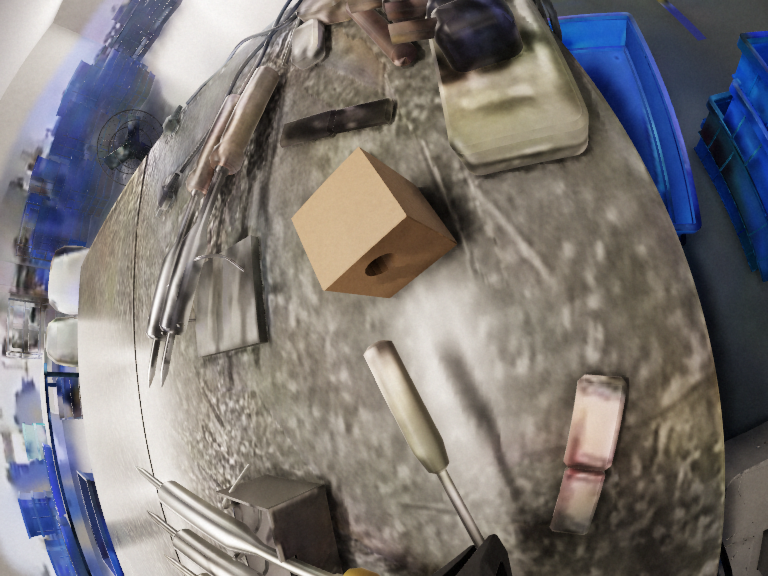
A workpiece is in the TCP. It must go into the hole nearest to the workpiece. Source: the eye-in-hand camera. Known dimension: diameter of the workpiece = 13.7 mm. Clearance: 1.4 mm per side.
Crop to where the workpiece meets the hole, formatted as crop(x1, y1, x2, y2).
crop(190, 180, 480, 470)
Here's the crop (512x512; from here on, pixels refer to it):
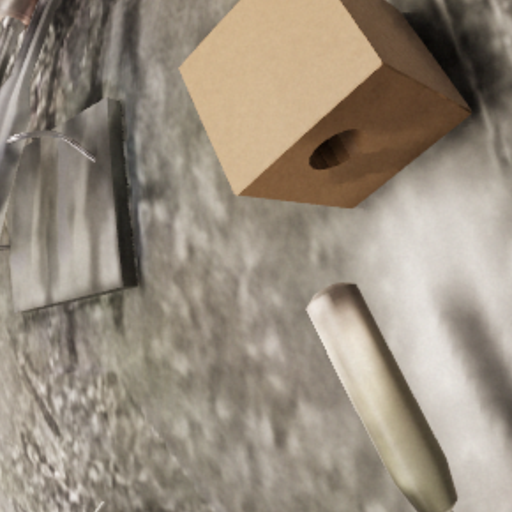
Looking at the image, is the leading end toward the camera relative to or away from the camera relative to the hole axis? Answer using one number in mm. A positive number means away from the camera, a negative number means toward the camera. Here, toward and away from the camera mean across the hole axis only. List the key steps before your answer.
Leading end at [328, 289], hole at [338, 149]
Gap along the axis ≈ 29.5 mm
Pushed straight in, it lands at [279, 193]
Its miss has a component of 10.7 px away from the camera
Scale that way ≈ 1.65 px/mm
Offset = 10.7 / 1.65 = 6.5 mm
=> 6.5
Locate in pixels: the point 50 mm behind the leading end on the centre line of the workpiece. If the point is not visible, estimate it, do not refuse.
[420, 470]
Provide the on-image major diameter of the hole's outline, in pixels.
65 px
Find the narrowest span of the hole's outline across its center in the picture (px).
28 px
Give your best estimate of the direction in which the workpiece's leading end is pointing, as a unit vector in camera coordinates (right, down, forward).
[-0.44, -0.84, 0.32]
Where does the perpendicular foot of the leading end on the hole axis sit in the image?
[393, 246]
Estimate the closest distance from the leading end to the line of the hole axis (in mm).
20.1 mm
